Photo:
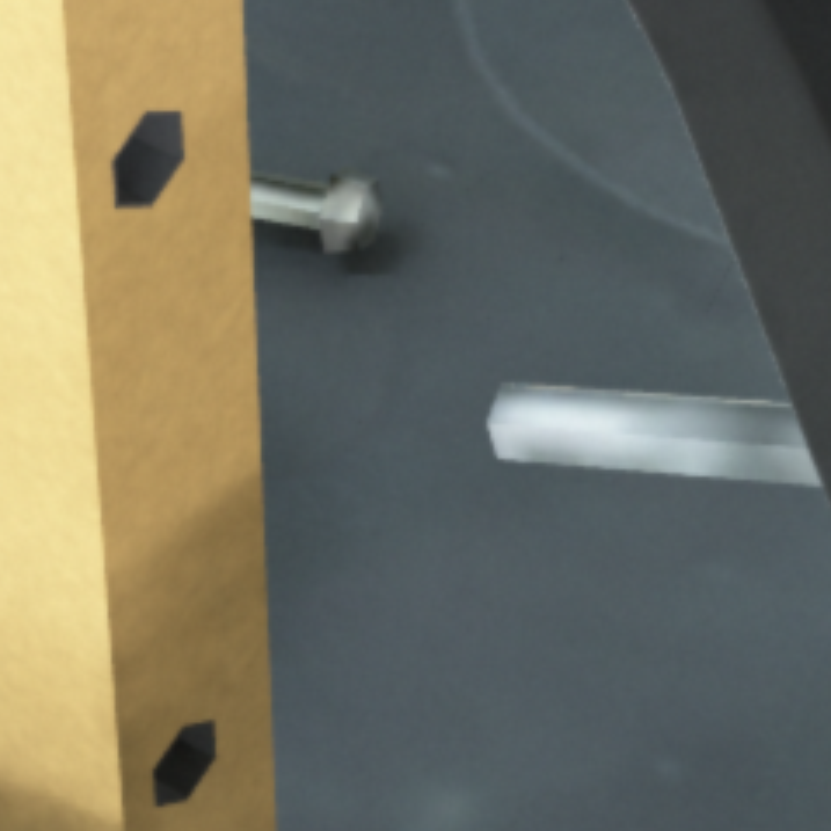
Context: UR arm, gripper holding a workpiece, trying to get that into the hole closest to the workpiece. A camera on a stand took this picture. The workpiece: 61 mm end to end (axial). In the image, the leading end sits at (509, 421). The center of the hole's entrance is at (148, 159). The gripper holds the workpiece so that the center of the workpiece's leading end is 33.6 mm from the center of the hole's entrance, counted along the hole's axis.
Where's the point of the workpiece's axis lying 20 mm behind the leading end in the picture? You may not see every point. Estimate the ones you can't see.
(785, 442)
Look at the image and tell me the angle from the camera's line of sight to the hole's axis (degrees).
56°
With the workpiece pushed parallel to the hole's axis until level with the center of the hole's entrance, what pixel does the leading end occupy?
(117, 226)
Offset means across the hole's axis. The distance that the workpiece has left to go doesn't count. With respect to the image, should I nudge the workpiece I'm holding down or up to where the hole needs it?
up
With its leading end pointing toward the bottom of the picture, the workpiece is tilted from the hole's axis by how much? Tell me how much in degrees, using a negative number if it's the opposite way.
18
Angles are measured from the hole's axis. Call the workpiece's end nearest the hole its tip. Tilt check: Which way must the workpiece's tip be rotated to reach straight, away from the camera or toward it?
The tip must be rotated 6° toward the camera.
